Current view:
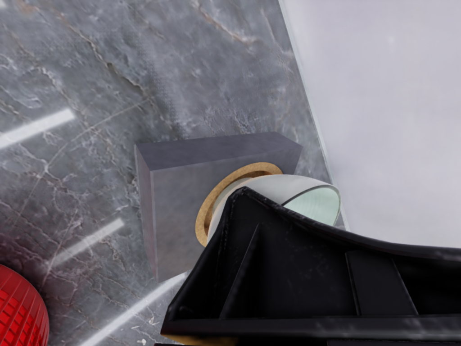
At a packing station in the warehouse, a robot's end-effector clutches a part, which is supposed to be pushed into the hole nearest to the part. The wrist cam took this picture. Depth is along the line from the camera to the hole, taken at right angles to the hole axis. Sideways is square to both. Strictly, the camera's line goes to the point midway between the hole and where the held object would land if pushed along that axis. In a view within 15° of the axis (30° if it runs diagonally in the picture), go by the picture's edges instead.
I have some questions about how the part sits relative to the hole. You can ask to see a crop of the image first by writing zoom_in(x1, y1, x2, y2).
zoom_in(130, 100, 320, 290)
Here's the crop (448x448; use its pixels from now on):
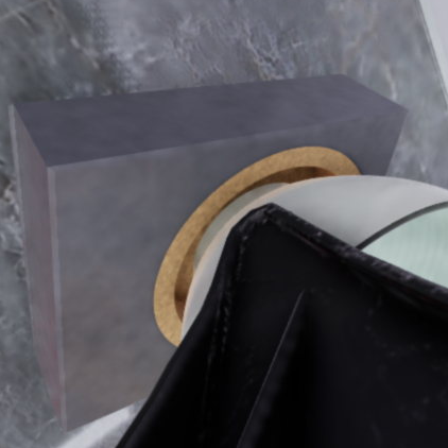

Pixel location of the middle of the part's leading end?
(255, 243)

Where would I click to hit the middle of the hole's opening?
(269, 258)

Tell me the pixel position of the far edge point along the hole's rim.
(304, 296)

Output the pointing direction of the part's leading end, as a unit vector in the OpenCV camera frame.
[-0.53, -0.50, 0.69]

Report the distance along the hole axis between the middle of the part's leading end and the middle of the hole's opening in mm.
2 mm

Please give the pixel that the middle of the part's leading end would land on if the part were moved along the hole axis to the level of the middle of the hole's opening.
(252, 240)

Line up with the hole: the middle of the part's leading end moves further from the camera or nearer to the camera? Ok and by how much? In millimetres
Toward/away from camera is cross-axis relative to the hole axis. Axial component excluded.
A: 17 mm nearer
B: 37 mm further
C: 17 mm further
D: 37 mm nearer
C

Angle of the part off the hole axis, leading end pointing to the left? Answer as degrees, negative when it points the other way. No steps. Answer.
0

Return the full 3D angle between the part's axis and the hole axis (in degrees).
0°
